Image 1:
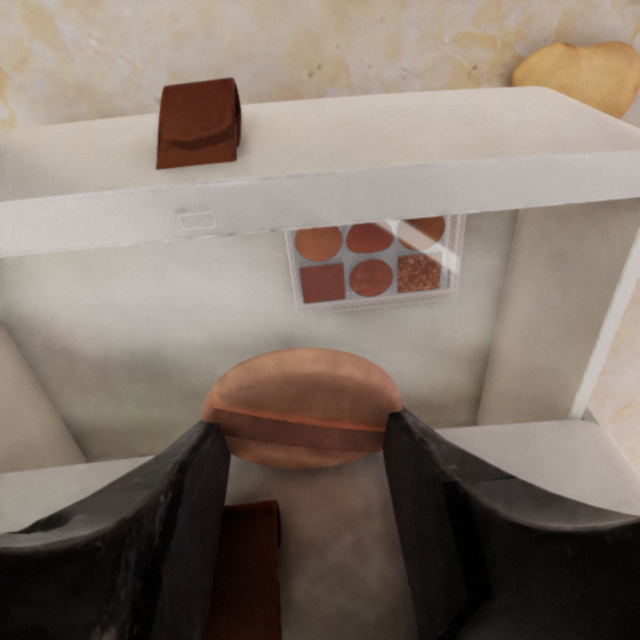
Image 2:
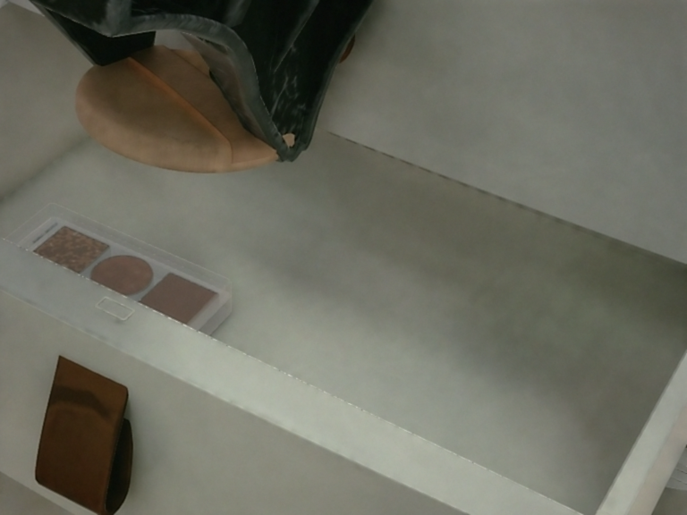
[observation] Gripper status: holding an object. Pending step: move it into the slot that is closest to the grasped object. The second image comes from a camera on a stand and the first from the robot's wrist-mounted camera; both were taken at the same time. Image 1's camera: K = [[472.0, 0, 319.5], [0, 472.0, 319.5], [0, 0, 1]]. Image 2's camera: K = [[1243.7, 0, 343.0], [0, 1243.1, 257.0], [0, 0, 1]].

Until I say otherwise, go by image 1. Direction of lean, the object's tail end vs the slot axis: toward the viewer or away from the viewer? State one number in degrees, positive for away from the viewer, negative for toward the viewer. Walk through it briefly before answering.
Leading end at [304, 402]
10 mm back along its center line: [305, 432]
If it were straight, that would be at [306, 428]
The difference has a component of 4.3 px away from the viewer
At about 2.29 px/mm, that's 4.3 / 2.29 = 1.9 mm
Its tail end leans asin(1.9 / 10) = 11° that way, so its leading end points toward the viewer
Answer: +11
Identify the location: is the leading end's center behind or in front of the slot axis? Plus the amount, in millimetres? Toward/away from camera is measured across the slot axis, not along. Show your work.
Image 1: leading end at [304, 402], slot at [233, 360]
Image 2: leading end at [187, 122], slot at [233, 204]
Let g be the gap along the axis, d the offset away from image 1's camera, and s the offset to the right in image 1
s ≈ 22.1 mm
In image 1 it looks 10.4 mm out along the axis: 0.68 g + 0.73 d - 0.08 s = 10.4
In image 2 it looks -11.9 mm across the axis (right is positive): 0.69 d - 0.72 s = -11.9
Solving: g = 11.7 mm, d = 5.8 mm
Answer: Behind, 5.8 mm
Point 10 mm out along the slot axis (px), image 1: [230, 383]
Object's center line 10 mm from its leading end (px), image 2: [191, 88]
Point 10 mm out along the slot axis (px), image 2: [233, 173]
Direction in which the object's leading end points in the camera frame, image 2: [-0.17, 0.83, 0.52]
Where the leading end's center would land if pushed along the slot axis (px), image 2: [188, 159]
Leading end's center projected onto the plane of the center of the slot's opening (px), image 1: [303, 375]
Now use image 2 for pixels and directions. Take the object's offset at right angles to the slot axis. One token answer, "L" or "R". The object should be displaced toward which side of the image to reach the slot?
R
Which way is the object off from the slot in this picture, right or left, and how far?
Left, 11.5 mm
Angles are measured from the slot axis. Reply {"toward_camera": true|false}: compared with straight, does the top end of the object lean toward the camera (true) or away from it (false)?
{"toward_camera": false}
